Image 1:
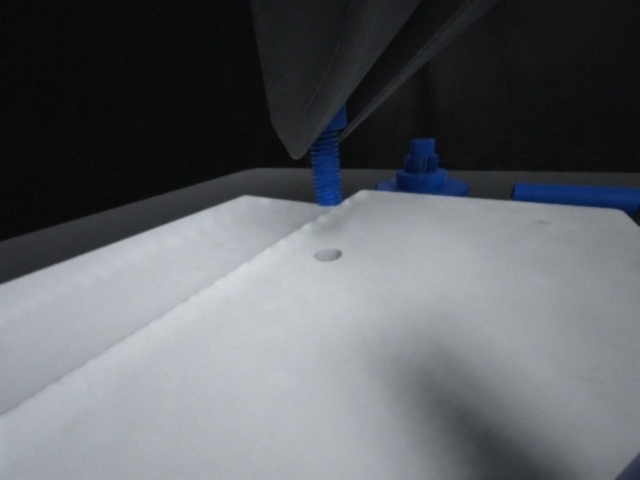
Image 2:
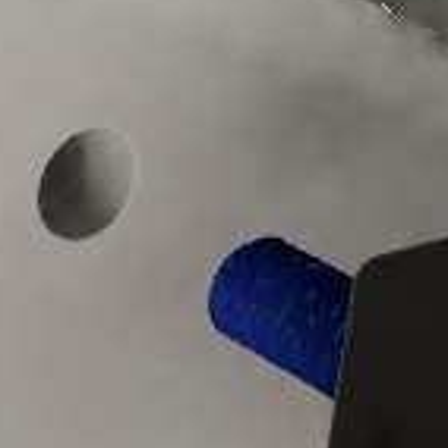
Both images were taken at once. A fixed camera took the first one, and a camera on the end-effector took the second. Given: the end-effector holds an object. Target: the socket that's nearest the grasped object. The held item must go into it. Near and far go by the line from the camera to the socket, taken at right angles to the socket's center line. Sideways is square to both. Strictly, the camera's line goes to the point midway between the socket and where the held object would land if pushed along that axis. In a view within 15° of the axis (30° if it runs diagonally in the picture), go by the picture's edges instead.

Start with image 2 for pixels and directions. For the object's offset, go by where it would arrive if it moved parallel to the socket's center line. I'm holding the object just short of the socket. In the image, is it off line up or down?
down
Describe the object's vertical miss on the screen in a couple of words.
Too far down
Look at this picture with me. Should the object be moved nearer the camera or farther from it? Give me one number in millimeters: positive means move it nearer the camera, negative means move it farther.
+1.8 mm
